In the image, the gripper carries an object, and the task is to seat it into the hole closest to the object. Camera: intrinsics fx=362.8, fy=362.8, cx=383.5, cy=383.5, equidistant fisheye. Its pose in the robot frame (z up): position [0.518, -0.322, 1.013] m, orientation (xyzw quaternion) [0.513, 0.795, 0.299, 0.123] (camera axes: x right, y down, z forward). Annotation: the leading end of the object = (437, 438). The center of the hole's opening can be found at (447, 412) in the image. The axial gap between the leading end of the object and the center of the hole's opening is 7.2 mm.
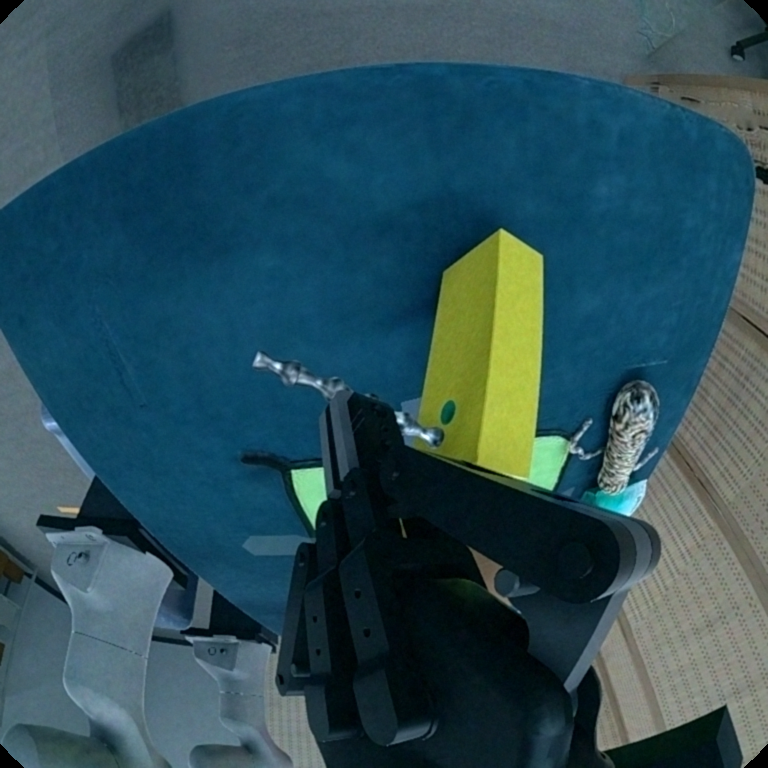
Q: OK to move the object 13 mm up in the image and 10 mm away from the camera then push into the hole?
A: No. Swing the object's rear end 6° down in the image and 4° away from the camera, pivoting on its leading end. Then make that move, and guide it straight in.
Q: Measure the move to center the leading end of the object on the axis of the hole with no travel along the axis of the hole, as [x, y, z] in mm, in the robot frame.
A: [-4.3, 0.0, -15.5]
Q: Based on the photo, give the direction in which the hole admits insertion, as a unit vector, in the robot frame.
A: [0.00, 1.00, 0.00]
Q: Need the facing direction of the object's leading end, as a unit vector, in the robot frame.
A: [0.12, 0.99, 0.01]
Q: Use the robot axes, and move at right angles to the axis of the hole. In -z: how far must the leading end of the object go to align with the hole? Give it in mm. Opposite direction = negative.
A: 15
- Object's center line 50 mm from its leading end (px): (336, 395)
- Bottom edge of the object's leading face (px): (433, 449)
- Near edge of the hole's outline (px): (453, 413)
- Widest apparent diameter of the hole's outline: 23 px
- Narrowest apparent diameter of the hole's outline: 12 px
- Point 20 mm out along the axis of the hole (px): (411, 400)
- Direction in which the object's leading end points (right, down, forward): [0.83, 0.39, 0.40]
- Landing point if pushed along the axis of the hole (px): (450, 442)
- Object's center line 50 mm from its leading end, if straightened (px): (329, 407)
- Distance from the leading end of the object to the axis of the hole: 16 mm
